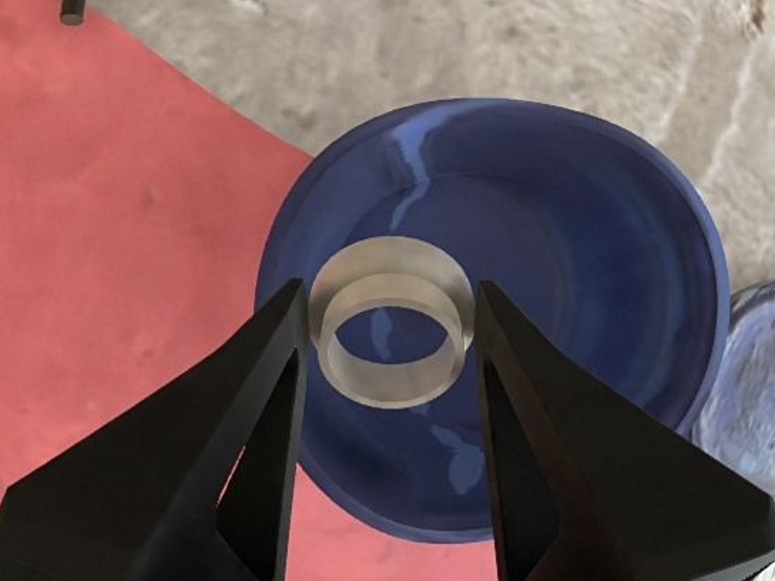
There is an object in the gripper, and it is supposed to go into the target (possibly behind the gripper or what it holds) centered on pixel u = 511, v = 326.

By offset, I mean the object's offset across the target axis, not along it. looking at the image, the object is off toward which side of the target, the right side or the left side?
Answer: the left side
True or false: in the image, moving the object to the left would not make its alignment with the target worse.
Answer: False
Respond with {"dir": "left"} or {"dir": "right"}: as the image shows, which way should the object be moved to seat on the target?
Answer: {"dir": "right"}
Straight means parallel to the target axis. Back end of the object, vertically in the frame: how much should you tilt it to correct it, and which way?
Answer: 29.7°, up
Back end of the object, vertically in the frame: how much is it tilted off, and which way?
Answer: 29.7°, down
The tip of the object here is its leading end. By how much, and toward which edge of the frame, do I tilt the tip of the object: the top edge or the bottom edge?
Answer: 29.7° toward the bottom edge
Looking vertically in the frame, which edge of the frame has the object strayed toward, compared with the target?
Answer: The top edge
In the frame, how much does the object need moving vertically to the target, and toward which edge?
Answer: 8 mm, toward the bottom edge
